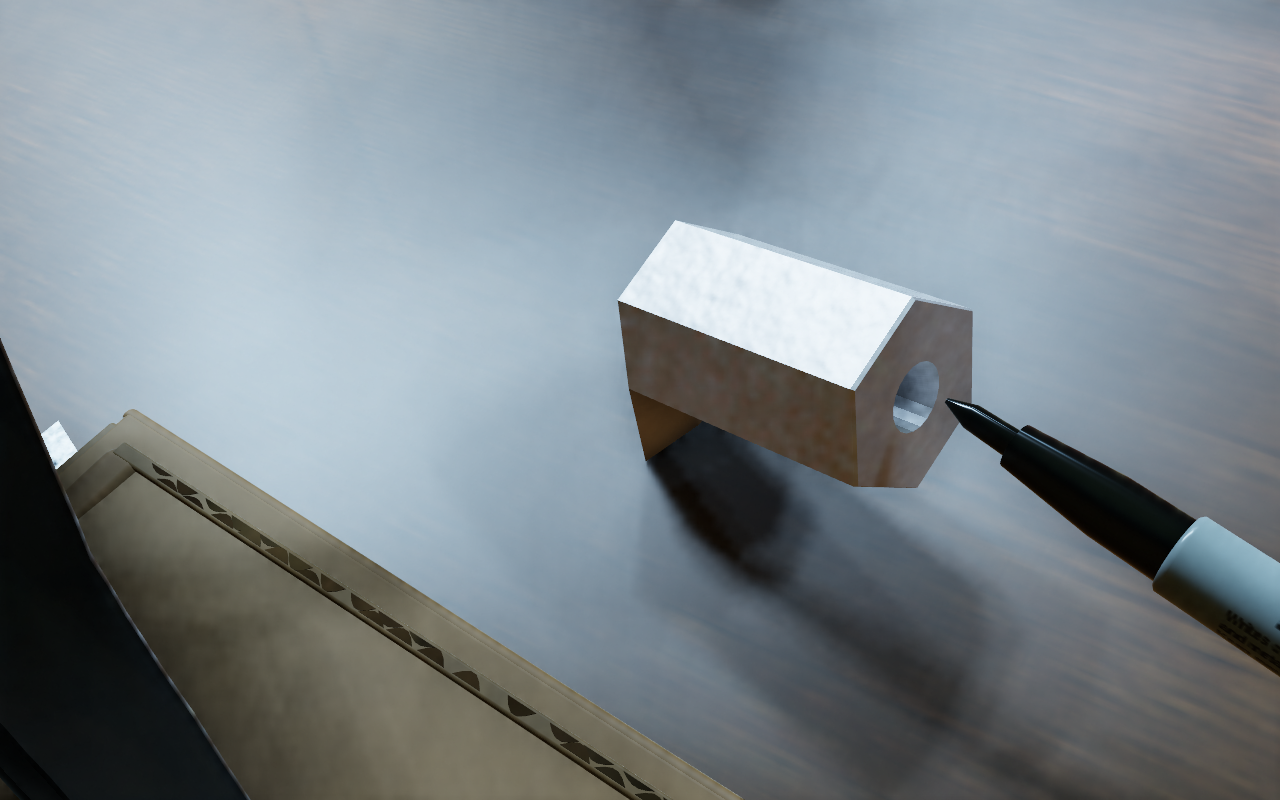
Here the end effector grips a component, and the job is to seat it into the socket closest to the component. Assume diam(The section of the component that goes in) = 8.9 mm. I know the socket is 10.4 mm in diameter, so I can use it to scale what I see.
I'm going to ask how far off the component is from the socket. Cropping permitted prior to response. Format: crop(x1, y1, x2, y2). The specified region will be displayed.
crop(850, 220, 1190, 560)
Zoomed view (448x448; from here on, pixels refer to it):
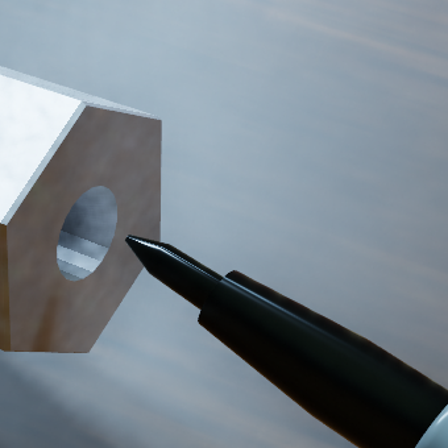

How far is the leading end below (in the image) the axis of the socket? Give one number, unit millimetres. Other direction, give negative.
-1.0

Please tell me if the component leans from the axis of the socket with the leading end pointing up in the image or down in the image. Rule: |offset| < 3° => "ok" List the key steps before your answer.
Leading end at (127, 237)
30 mm back along its center line: (384, 407)
If it were straight, that would be at (399, 338)
The difference has a component of 70.6 px down in the image
At about 10.79 px/mm, that's 70.6 / 10.79 = 6.5 mm
Its back end leans asin(6.5 / 30) = 13° that way, so its leading end points up in the image
Answer: up

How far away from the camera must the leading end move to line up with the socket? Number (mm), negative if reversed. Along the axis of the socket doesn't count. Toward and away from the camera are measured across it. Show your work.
Leading end at (127, 237), socket at (87, 233)
Gap along the axis ≈ 6.5 mm
Pushed straight in, it lands at (74, 218)
Its miss has a component of 17.5 px toward the camera
Scale that way ≈ 5.01 px/mm
Offset = 17.5 / 5.01 = 3.5 mm
Answer: 3.5

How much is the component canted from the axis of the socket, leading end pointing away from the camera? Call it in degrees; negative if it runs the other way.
-12

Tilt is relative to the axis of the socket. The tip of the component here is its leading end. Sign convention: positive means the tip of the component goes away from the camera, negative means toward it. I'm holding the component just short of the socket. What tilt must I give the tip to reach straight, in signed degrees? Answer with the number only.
12
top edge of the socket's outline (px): (105, 186)
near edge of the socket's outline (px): (62, 224)
